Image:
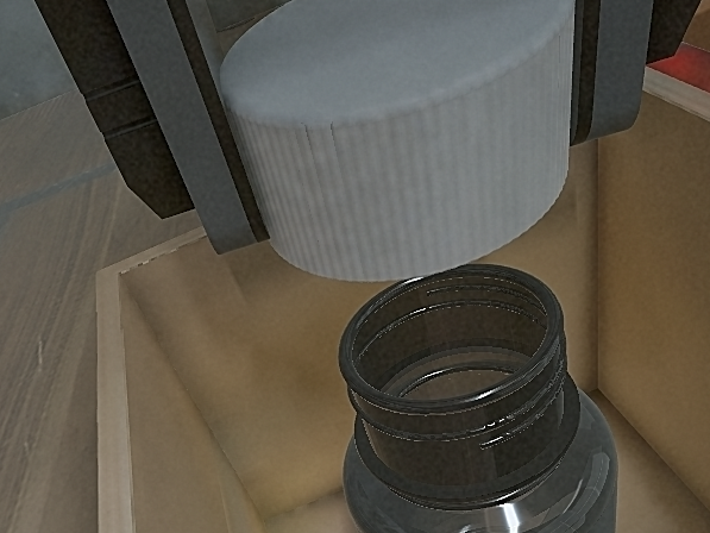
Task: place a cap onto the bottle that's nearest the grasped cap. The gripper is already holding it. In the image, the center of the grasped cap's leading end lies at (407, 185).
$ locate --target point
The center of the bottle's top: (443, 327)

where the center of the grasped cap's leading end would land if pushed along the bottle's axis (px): (437, 330)

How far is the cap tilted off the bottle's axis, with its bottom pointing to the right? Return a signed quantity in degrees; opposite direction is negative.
-3

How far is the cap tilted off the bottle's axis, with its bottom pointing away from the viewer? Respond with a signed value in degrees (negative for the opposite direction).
4

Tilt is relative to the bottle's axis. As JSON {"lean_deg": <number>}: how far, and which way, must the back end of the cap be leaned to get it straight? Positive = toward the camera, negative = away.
{"lean_deg": -4}
